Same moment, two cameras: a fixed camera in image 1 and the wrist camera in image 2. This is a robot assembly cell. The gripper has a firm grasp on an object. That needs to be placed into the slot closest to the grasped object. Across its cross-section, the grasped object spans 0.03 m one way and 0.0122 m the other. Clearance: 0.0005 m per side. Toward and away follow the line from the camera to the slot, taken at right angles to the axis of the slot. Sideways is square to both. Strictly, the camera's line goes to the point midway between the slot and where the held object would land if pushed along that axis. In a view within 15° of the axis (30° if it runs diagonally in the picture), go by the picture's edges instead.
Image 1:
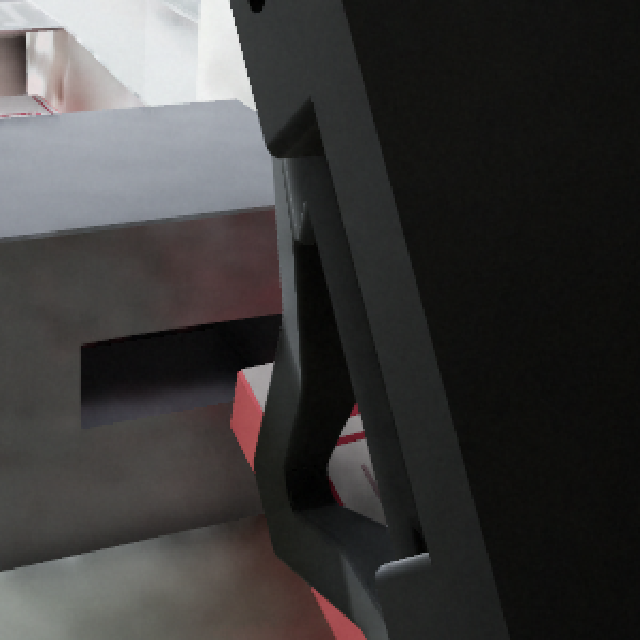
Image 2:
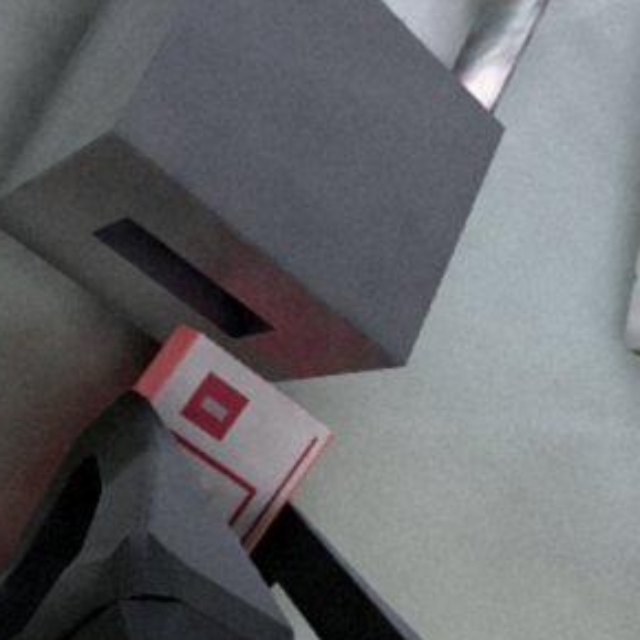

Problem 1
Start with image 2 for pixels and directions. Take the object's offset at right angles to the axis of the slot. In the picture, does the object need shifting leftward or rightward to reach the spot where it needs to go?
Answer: It needs shifting leftward.
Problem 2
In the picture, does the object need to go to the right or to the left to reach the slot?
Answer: It needs to go to the left.
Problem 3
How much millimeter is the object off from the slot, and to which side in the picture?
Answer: 18 mm to the right
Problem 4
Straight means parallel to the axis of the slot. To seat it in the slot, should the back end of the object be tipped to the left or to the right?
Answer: right
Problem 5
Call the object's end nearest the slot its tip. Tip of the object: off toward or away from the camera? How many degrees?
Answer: Toward, 18°
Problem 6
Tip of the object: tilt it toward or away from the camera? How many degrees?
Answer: Away, 18°
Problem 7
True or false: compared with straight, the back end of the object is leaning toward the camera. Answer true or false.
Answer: false
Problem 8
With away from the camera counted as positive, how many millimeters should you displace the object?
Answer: -11 mm
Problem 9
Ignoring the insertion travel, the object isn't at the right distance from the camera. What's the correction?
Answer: Bring it closer to the camera.
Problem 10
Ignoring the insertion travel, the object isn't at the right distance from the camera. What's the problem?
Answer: It's too far from the camera.
